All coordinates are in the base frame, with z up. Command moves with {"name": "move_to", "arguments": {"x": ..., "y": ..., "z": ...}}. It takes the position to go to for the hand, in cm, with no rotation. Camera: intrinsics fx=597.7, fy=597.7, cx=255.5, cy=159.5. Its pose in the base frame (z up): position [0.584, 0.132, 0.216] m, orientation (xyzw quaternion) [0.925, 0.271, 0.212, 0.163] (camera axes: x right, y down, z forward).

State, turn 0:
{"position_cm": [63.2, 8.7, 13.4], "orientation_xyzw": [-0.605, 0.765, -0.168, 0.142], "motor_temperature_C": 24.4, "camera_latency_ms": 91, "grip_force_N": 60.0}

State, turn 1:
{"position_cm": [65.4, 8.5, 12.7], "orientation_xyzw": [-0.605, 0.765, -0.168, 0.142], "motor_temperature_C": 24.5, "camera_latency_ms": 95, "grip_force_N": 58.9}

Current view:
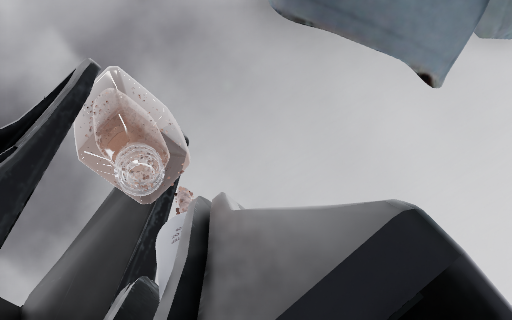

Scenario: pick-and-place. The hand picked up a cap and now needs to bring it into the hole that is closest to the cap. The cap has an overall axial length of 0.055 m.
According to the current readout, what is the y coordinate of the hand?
8.5
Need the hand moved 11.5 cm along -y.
{"name": "move_to", "arguments": {"x": 65.4, "y": -3.0, "z": 12.7}}
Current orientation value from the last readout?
[-0.605, 0.765, -0.168, 0.142]
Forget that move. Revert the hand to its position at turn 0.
{"name": "move_to", "arguments": {"x": 63.2, "y": 8.7, "z": 13.4}}
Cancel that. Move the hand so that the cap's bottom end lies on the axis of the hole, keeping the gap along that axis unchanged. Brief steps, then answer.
Now at [65.4, 8.5, 12.7]
Move by [-0.8, -0.4, 0.0]
x: 65.4 - 0.8 = 64.6
y: 8.5 - 0.4 = 8.1
z: 12.7 + 0.0 = 12.7
Answer: {"name": "move_to", "arguments": {"x": 64.6, "y": 8.1, "z": 12.7}}
